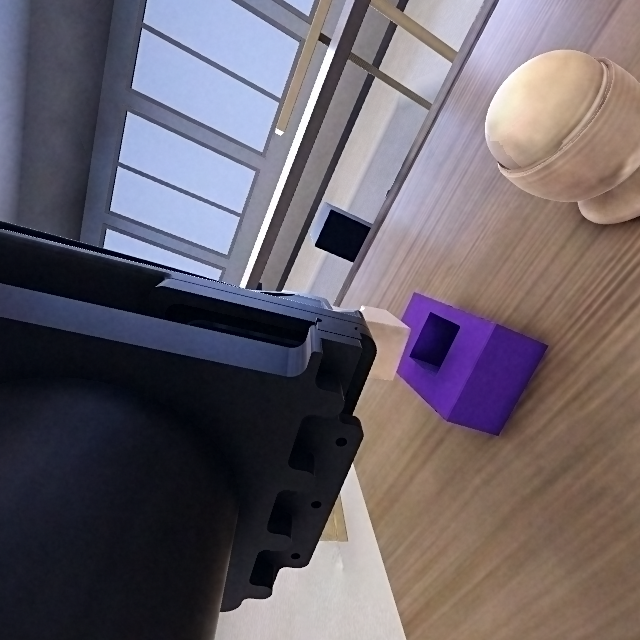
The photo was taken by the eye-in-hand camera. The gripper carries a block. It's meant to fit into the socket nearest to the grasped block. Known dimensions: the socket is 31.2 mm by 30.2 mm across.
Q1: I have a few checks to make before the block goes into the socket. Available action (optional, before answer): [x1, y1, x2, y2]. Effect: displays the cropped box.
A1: [340, 230, 530, 420]
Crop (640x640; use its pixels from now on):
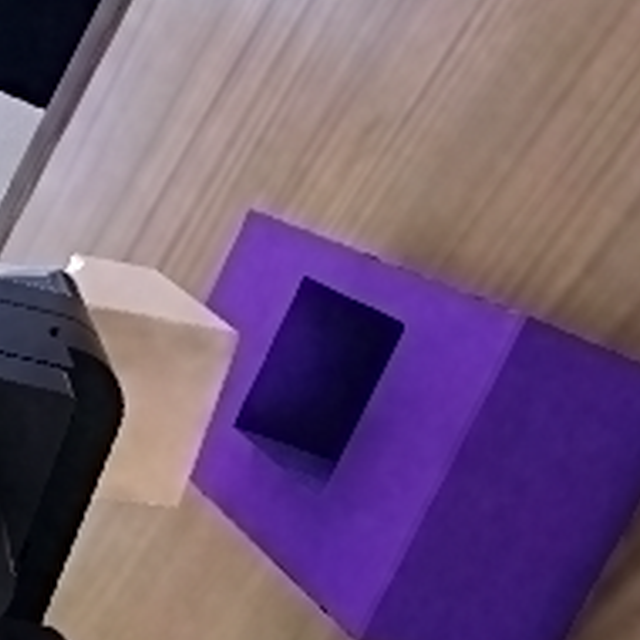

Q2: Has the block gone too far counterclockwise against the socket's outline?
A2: No

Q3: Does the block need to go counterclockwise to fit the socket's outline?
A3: Yes

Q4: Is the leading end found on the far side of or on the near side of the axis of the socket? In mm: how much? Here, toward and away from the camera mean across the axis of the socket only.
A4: Near side, 3.7 mm

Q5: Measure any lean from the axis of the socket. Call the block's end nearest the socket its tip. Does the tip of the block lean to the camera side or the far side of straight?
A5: It leans to the far side, by 2°.

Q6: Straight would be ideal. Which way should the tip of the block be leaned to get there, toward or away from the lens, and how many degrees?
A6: Toward the lens, 2°

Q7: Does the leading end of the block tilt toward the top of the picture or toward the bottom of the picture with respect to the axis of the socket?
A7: Up

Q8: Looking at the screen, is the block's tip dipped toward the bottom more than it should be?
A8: No

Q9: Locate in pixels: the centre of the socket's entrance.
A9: (311, 380)

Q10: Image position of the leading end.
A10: (171, 384)

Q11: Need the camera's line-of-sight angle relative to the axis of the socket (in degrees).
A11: 54°

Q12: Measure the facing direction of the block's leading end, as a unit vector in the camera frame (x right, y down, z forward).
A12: [0.93, 0.17, 0.33]

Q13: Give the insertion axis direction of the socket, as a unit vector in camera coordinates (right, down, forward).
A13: [0.90, 0.32, 0.30]

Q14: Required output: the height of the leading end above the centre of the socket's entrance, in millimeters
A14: 27.3 mm

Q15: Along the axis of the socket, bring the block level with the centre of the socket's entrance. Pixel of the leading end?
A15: (306, 431)
